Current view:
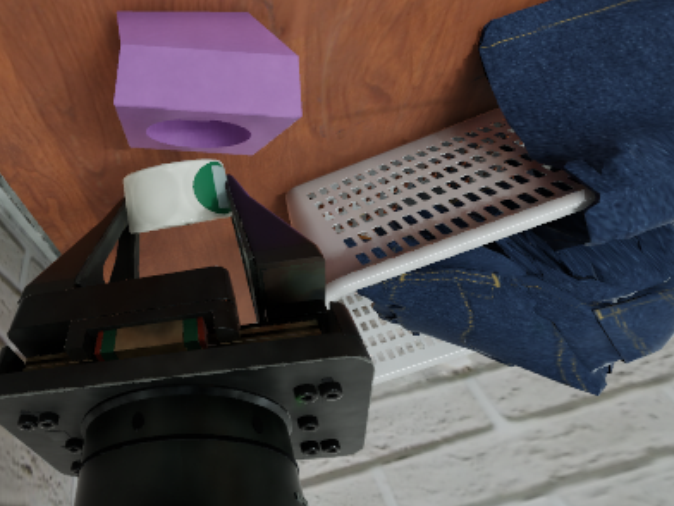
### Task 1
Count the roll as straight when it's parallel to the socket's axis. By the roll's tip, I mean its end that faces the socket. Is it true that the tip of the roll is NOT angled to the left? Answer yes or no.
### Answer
no
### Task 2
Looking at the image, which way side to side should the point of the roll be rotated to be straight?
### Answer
Right
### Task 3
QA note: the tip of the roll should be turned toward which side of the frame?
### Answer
Right
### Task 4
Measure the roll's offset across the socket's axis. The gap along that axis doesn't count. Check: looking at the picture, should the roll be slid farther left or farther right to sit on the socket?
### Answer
Farther right
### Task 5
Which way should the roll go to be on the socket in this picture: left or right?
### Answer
right
